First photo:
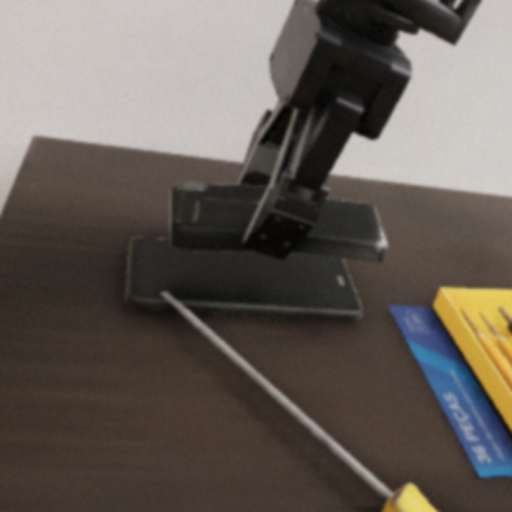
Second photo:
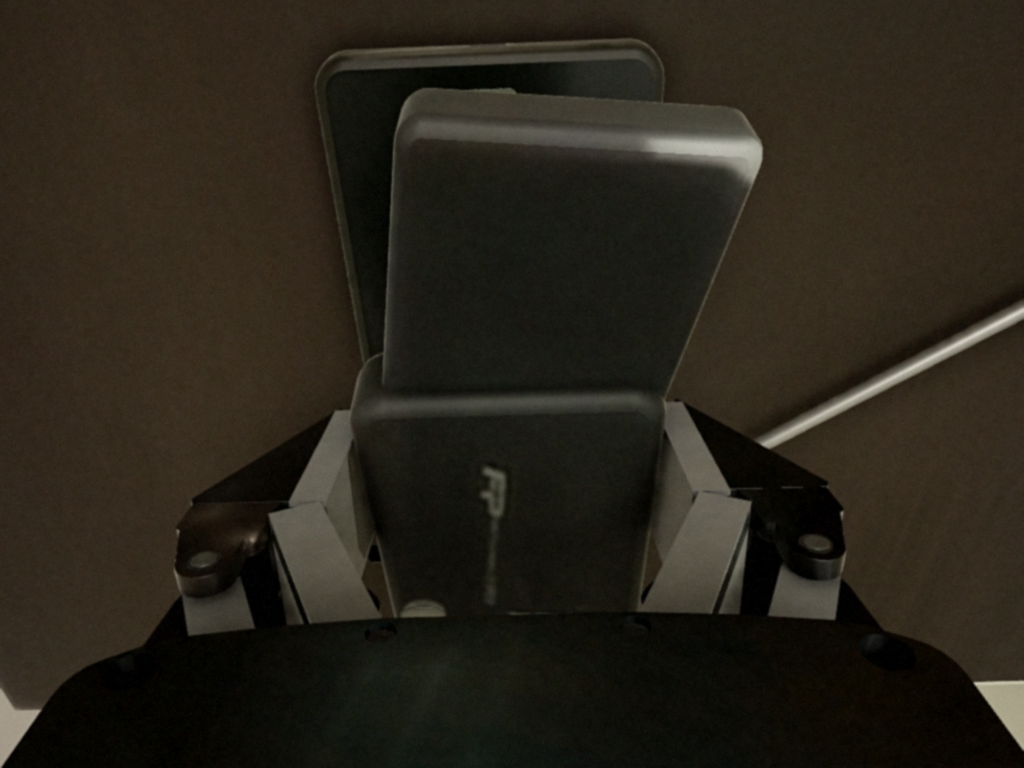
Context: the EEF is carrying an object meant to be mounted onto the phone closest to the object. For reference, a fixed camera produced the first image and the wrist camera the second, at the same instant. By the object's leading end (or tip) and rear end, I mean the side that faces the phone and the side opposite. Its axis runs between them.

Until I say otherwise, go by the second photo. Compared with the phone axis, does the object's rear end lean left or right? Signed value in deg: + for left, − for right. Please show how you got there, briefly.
Leading end at (518, 410)
10 mm back along its center line: (519, 444)
If it were straight, that would be at (519, 441)
The difference has a component of 0.5 px left
At about 5.08 px/mm, that's 0.5 / 5.08 = 0.1 mm
Its rear end leans asin(0.1 / 10) = 1° that way, so its leading end points right
Answer: 1

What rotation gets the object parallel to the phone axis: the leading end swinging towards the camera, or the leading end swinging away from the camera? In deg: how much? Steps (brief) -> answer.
If it were straight, the object would be seen about 38° from end-on
It's seen about 42° from end-on
Its rear end leans 42 - 38 = 4° away from the camera, so its leading end points towards the camera
Answer: Away, 4°

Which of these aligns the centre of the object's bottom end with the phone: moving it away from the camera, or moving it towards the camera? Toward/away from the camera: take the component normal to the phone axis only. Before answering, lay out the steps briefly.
The second photo: leading end at (518, 410), phone at (503, 363)
The first photo: leading end at (274, 231), phone at (244, 273)
Let g be the gap along the axis, d the offset away from the second photo's camera, and s the offset to the right in the second photo
s ≈ 3.2 mm
In the second photo it looks 9.7 mm out along the axis: 0.56 g + 0.83 d - 0.01 s = 9.7
In the first photo it looks 29.4 mm out along the axis: 0.83 g - 0.1 d - 0.54 s = 29.4
Solving: g = 36.0 mm, d = -12.6 mm
Answer: Away
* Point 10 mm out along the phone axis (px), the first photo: (247, 260)
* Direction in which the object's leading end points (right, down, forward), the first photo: [-0.11, 0.83, 0.55]
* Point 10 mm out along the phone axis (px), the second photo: (503, 386)
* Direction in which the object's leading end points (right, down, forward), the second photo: [-0.01, -0.65, 0.76]
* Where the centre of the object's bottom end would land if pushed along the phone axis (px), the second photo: (514, 320)
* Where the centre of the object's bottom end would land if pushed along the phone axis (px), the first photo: (264, 277)

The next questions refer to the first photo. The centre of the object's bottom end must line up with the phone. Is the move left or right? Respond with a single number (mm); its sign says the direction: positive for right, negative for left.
-12.9
